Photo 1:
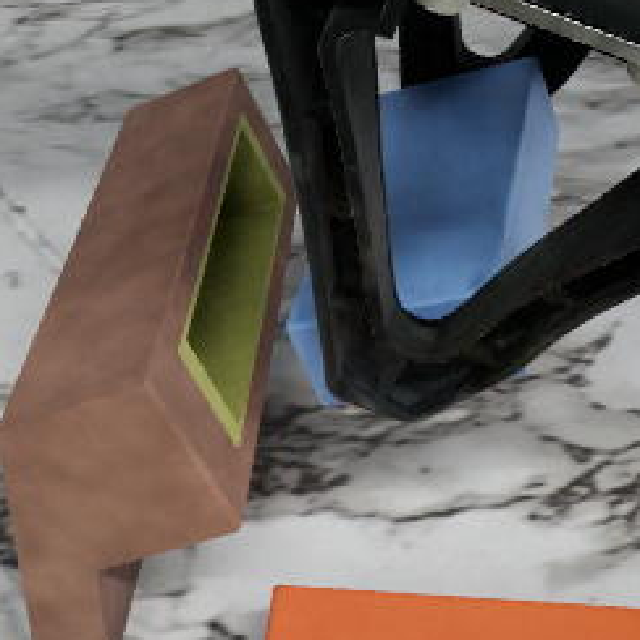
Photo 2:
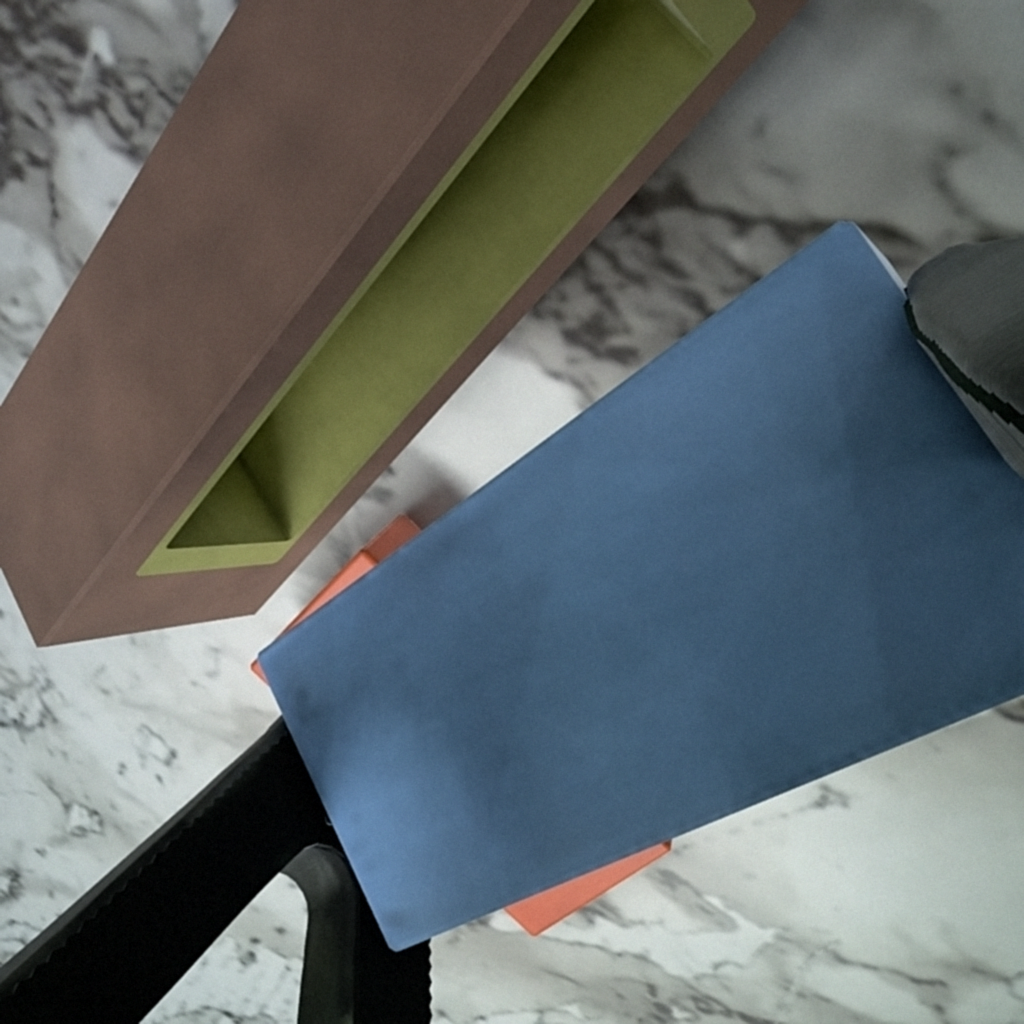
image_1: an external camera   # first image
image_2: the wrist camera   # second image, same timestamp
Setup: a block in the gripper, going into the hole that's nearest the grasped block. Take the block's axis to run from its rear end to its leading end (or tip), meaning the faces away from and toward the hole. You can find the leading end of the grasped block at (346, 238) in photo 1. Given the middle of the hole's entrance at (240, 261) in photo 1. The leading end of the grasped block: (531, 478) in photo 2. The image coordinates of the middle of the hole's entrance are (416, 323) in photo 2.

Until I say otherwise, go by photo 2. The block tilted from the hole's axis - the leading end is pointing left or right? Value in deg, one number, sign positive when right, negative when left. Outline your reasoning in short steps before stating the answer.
Leading end at (531, 478)
20 mm back along its center line: (655, 699)
If it were straight, that would be at (680, 683)
The difference has a component of 30.9 px left
At about 13.25 px/mm, that's 30.9 / 13.25 = 2.3 mm
Its rear end leans asin(2.3 / 20) = 7° that way, so its leading end points right
Answer: +7
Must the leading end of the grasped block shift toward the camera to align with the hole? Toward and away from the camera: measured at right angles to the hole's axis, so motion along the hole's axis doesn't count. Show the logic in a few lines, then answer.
Photo 2: leading end at (531, 478), hole at (416, 323)
Photo 1: leading end at (346, 238), hole at (240, 261)
Let g be the gap along the axis, d the offset away from photo 2's camera, and s the offset to the right in photo 2
s ≈ 0.2 mm
In photo 2 it looks 15.3 mm out along the axis: 0.85 g + 0.53 d = 15.3
In photo 1 it looks 2.0 mm across the axis (down is positive): 1.0 d - 0.07 s = 2.0
Solving: g = 16.7 mm, d = 2.0 mm
Answer: yes
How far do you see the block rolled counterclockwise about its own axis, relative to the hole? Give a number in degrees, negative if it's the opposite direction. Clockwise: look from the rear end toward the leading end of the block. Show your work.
Across its leading end, its midline runs from (307, 639) to (867, 235)
Matched to the hole, that would run from (303, 640) to (868, 237)
So it's rolled about 1° counterclockwise
Answer: +1
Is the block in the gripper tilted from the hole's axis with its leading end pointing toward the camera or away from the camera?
toward
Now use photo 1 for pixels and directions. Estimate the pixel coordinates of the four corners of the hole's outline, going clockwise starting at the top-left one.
(241, 126), (281, 202), (238, 426), (186, 339)
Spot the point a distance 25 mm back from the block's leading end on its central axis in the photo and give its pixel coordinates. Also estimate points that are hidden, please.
(508, 205)
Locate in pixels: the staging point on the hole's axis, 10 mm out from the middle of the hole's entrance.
(299, 240)
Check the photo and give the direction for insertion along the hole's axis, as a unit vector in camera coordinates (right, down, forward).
[-0.90, 0.29, 0.32]
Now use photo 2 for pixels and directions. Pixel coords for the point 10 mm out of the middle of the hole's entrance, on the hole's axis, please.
(479, 409)
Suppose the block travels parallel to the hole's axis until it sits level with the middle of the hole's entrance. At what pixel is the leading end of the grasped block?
(425, 332)
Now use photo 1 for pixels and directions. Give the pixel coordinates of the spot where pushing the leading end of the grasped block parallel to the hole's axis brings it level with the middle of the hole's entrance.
(245, 273)
